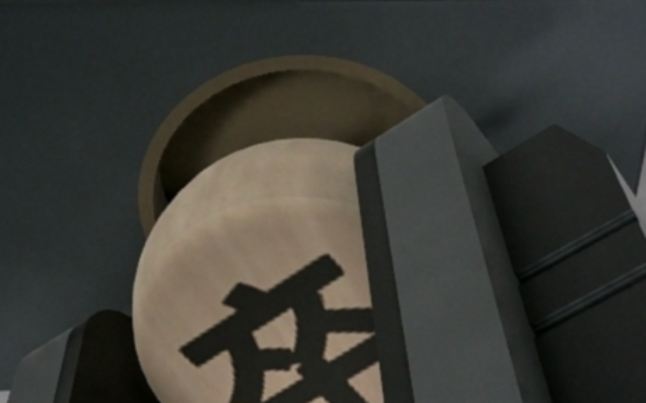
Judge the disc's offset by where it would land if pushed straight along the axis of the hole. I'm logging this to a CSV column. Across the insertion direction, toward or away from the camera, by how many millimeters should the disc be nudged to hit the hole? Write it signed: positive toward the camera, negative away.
-1
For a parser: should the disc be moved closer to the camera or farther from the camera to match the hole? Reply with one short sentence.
It should be moved farther from the camera.
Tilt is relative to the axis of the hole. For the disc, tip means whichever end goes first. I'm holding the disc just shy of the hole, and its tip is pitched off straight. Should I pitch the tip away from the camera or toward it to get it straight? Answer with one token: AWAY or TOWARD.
TOWARD
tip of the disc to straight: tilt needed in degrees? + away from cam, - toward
-2°
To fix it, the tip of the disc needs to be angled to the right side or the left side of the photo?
It needs to be angled to the left side.
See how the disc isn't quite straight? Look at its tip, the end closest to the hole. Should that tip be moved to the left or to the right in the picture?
Left
